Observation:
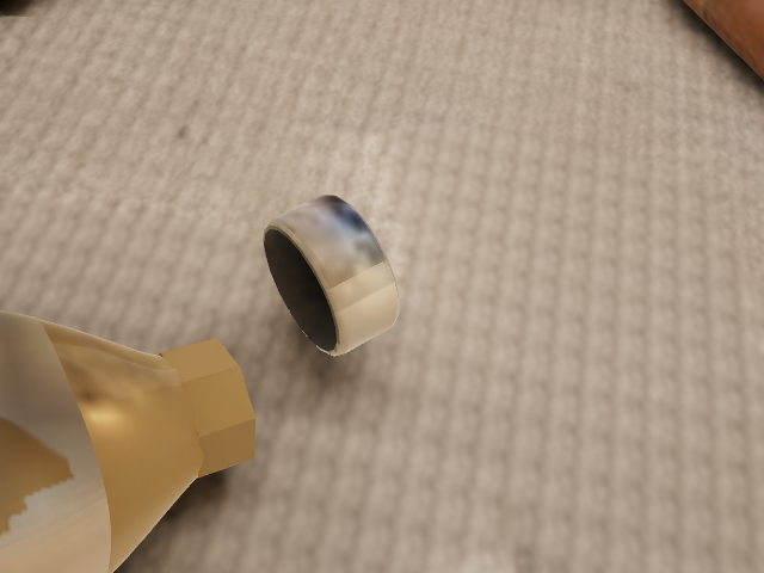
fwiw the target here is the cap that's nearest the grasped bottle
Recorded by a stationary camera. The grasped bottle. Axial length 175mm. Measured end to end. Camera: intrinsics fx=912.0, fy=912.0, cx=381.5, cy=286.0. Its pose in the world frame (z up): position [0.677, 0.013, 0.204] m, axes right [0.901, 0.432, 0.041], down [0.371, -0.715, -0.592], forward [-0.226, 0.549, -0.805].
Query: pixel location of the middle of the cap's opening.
(299, 290)

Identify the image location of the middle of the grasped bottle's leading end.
(227, 400)

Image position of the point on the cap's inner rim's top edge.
(267, 230)

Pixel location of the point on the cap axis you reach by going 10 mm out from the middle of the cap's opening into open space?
(262, 310)

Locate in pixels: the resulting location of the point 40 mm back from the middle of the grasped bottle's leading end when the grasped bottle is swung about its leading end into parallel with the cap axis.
(61, 492)

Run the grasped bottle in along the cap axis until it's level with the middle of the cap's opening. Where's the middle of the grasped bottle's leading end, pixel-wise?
(322, 348)

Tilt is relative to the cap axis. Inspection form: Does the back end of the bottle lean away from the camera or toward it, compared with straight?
The back end leans 10° toward the camera.

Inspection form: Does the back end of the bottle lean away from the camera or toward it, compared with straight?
The back end leans 10° toward the camera.

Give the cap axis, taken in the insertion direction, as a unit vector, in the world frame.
[0.49, 0.87, 0.00]

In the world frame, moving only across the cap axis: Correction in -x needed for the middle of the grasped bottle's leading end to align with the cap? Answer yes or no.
Yes

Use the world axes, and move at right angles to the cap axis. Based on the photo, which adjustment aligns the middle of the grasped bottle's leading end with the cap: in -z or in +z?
+z

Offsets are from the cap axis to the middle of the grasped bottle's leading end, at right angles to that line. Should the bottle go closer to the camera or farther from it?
Closer

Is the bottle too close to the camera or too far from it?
Too far

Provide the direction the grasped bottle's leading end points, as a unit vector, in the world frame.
[0.55, 0.80, -0.24]

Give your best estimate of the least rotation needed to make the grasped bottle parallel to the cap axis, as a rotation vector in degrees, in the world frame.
[12, -7, 5]

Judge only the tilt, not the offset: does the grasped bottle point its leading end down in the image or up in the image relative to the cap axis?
Down

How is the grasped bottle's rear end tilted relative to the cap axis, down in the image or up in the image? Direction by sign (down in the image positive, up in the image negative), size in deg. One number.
-11
